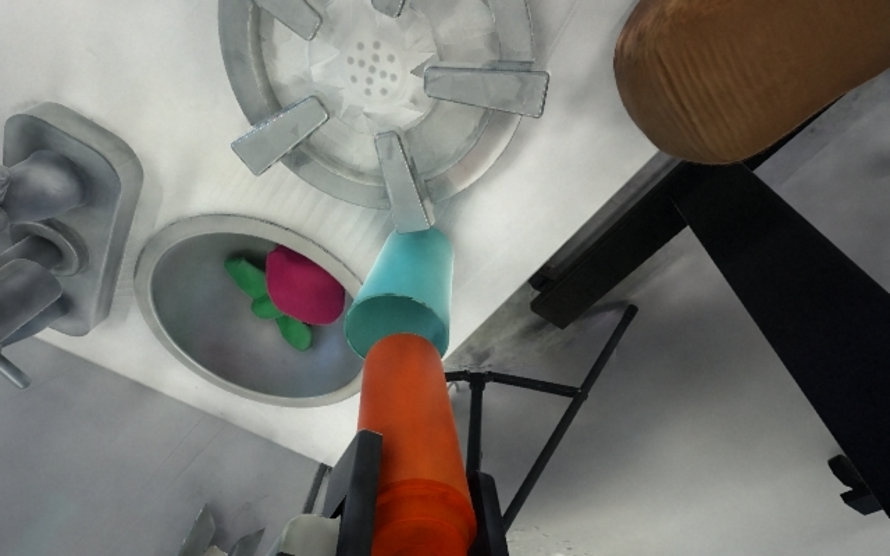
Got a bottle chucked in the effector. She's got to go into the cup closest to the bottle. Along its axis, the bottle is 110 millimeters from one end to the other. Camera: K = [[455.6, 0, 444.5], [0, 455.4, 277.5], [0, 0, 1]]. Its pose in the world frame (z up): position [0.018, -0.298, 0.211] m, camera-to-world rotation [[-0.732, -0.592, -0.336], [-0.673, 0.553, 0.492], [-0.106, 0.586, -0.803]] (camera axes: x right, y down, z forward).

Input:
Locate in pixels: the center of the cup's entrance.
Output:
[395, 335]

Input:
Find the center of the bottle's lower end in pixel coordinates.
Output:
[403, 366]

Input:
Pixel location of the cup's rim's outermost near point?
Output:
[405, 297]

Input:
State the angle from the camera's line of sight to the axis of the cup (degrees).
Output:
45.0°

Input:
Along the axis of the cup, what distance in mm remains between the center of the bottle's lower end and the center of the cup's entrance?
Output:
9 mm

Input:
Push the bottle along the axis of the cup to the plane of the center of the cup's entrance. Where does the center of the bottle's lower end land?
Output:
[406, 350]

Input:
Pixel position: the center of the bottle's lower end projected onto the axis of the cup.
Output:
[391, 351]

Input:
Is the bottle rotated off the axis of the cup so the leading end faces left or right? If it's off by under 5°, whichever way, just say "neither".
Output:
left

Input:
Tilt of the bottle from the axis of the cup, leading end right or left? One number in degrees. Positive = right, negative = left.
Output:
-8.4

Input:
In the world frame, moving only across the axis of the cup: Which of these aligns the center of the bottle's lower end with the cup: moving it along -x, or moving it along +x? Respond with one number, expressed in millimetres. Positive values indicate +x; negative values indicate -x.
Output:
9

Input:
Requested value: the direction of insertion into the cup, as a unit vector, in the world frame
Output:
[0.00, 0.00, -1.00]

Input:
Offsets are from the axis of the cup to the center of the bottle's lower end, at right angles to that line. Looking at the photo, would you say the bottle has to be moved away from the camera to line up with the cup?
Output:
No

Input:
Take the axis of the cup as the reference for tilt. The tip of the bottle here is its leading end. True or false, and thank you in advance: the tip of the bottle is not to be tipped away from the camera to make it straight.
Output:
True

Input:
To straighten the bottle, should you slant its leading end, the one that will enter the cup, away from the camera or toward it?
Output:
toward

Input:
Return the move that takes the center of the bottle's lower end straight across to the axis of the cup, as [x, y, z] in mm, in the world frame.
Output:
[9.1, -3.4, 0.0]

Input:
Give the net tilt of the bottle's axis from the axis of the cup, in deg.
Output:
19.9°
